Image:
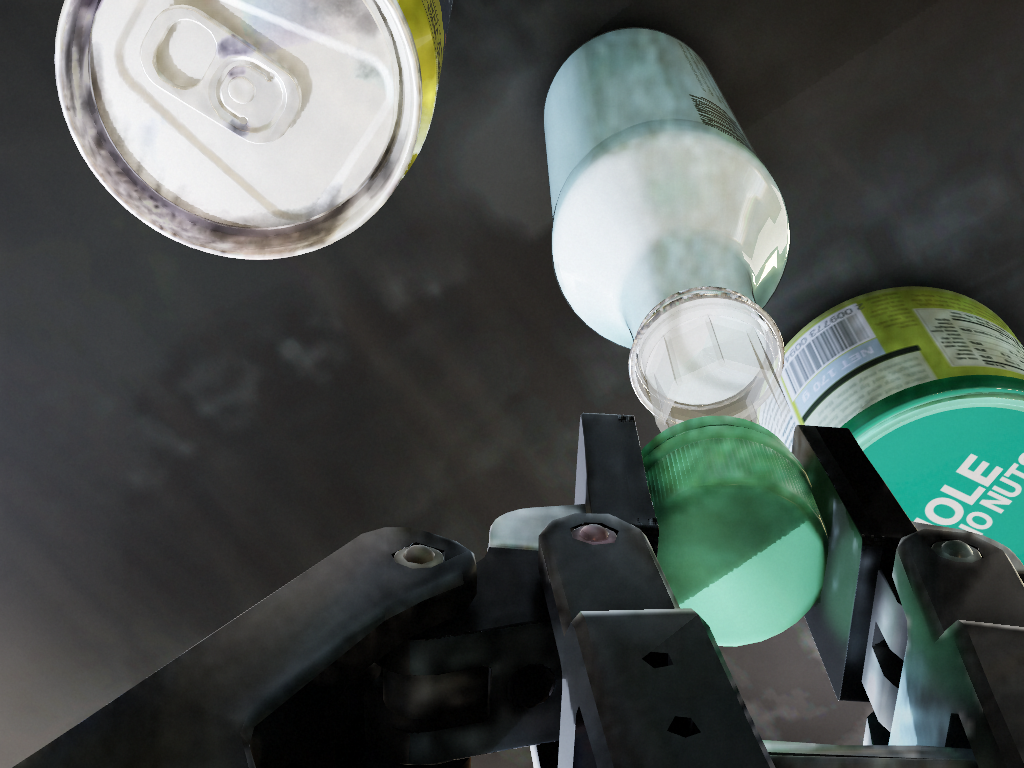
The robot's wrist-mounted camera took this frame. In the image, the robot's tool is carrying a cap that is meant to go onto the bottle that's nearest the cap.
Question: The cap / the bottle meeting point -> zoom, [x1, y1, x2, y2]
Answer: [560, 280, 940, 660]
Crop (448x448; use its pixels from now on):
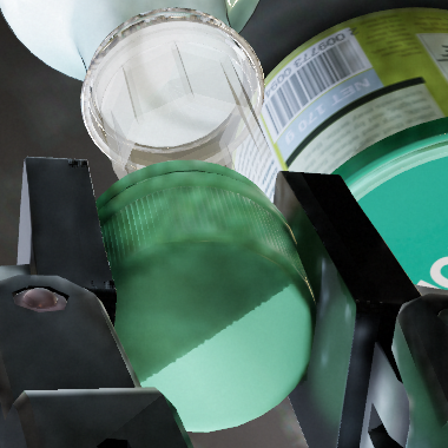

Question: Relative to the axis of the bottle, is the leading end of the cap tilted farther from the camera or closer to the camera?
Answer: farther

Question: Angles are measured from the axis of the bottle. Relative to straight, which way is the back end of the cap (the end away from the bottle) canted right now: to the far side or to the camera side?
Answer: Camera side

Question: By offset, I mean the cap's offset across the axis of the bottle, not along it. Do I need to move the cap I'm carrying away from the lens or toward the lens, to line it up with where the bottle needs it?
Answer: I need to move it away from the lens.

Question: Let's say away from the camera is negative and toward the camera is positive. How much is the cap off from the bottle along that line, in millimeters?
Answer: +2 mm

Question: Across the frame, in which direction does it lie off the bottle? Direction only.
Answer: left

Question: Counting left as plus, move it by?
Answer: -5 mm
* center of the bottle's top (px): (192, 161)
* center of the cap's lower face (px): (179, 253)
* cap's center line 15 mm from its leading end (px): (197, 320)
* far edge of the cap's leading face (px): (204, 339)
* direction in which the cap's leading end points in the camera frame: [0.02, -0.40, 0.92]
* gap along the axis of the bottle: 22 mm
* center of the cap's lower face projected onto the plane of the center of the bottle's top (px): (154, 157)
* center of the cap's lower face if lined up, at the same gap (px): (222, 258)
